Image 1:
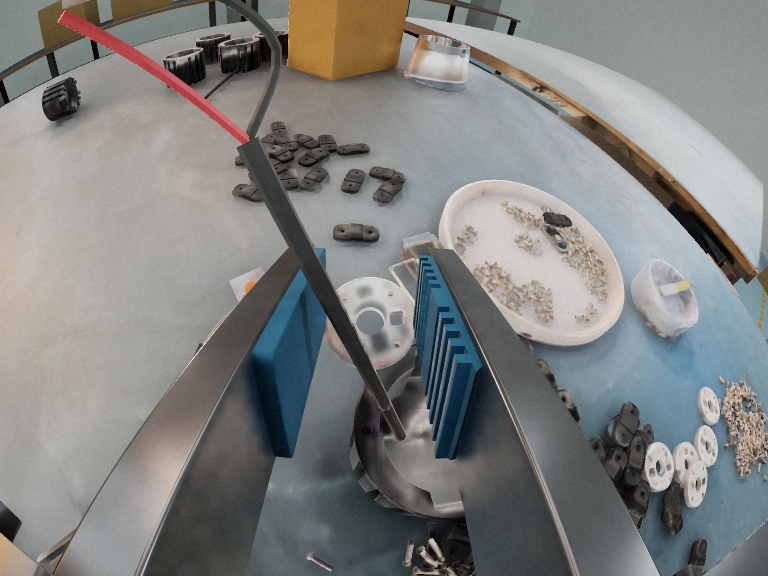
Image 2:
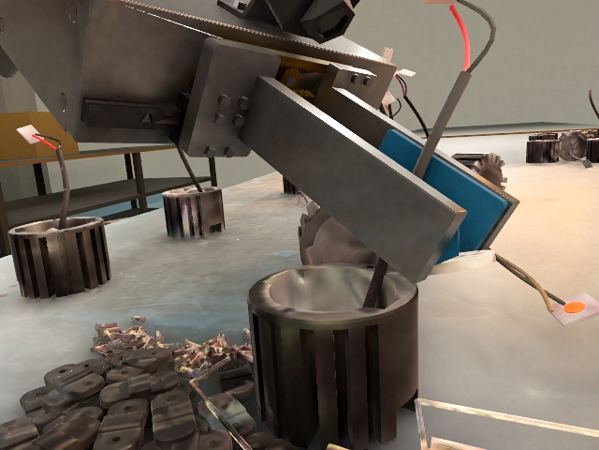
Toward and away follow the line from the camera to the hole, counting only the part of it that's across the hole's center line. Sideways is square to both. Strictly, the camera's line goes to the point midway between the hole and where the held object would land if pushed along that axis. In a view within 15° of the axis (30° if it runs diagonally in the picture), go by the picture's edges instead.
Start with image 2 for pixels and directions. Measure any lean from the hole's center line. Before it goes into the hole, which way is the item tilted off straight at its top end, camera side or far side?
Far side
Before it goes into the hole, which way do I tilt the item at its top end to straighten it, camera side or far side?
Camera side
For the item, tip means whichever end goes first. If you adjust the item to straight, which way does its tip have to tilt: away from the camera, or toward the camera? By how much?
Away from the camera, 12 degrees
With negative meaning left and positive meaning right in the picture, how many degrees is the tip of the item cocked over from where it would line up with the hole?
10°
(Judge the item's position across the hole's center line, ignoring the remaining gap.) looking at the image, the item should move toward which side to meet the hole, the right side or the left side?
the left side
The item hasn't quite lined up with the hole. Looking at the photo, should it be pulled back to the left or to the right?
It should be pulled back to the left.
